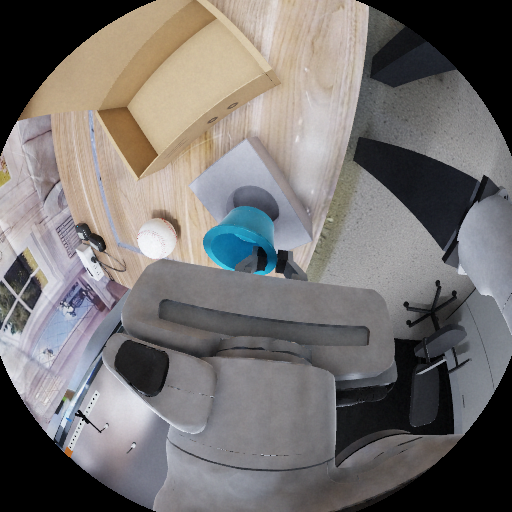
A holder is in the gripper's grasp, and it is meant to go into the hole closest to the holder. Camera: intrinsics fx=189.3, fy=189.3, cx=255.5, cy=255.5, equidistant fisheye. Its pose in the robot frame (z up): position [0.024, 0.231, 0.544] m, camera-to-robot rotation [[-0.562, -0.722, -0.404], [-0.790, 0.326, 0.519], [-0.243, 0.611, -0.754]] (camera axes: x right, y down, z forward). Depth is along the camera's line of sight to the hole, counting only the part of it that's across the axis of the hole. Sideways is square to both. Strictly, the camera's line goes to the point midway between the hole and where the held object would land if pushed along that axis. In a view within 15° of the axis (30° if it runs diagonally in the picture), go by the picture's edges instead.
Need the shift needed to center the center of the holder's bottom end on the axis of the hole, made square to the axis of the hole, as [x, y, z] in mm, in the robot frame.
[8.2, -1.9, 0.0]
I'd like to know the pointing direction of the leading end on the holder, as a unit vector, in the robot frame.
[0.18, -0.14, -0.97]
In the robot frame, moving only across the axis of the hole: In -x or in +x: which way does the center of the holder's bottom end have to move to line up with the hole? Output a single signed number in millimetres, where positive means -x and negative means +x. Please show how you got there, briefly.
Move right ≈ -6.4 mm, along [-0.89, -0.46, 0.00]
Move away from the camera ≈ -5.4 mm, along [-0.46, 0.89, 0.00]
x: -6.4 × -0.89 + -5.4 × -0.46 = 8.2 mm
Answer: -8.2
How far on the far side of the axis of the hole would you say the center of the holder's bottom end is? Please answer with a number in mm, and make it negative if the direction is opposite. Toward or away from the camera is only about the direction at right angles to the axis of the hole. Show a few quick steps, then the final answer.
Leading end at (250, 225), hole at (251, 211)
Gap along the axis ≈ 19.5 mm
Pushed straight in, it lands at (254, 217)
Its miss has a component of 3.9 px away from the camera
Scale that way ≈ 0.73 px/mm
Offset = 3.9 / 0.73 = 5.3 mm
Answer: +5.3
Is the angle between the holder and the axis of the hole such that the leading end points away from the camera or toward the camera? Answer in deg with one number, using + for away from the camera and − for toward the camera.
-12
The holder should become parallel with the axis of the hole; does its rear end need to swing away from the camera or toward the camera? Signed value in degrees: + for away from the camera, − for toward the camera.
-12
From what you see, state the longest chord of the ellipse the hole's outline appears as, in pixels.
55 px
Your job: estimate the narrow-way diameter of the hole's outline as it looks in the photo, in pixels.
47 px
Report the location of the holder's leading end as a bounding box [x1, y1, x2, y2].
[227, 205, 274, 242]
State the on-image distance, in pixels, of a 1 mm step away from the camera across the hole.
0.7
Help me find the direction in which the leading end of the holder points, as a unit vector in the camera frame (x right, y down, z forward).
[0.25, -0.77, 0.59]
